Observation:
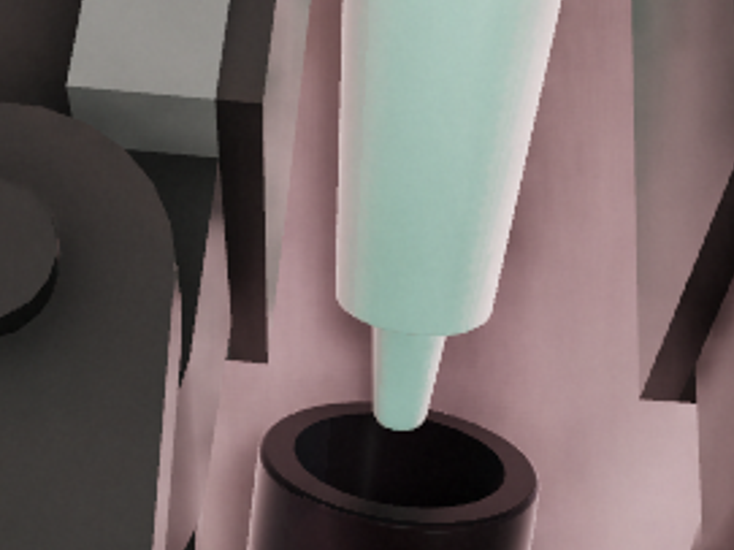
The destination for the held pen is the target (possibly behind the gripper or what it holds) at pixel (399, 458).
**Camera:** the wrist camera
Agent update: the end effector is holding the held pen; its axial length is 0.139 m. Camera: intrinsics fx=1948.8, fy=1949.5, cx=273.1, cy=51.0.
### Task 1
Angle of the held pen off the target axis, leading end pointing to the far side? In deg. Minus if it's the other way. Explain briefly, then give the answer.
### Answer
If it were straight, the held pen would be seen about 66° from end-on
It's seen about 61° from end-on
Its tail end leans 66 - 61 = 5° to the near side, so its leading end points to the far side
Final answer: 5
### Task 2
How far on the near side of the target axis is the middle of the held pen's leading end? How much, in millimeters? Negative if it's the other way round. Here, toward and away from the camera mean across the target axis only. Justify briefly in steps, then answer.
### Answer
Leading end at (398, 423), target at (399, 458)
Gap along the axis ≈ 0.8 mm
Pushed straight in, it lands at (396, 435)
Its miss has a component of 21.9 px to the far side
Scale that way ≈ 7.21 px/mm
Offset = 21.9 / 7.21 = 3.0 mm
Final answer: -3.0
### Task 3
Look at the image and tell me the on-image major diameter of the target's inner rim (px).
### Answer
213 px
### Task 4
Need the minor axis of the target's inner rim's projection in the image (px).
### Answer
90 px
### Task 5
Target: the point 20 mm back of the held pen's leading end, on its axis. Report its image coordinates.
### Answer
(437, 105)
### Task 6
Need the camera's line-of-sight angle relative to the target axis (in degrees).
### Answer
65 degrees
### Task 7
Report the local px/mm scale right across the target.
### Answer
17.5
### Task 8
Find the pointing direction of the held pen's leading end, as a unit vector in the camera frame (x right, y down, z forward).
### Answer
[-0.09, 0.94, 0.32]
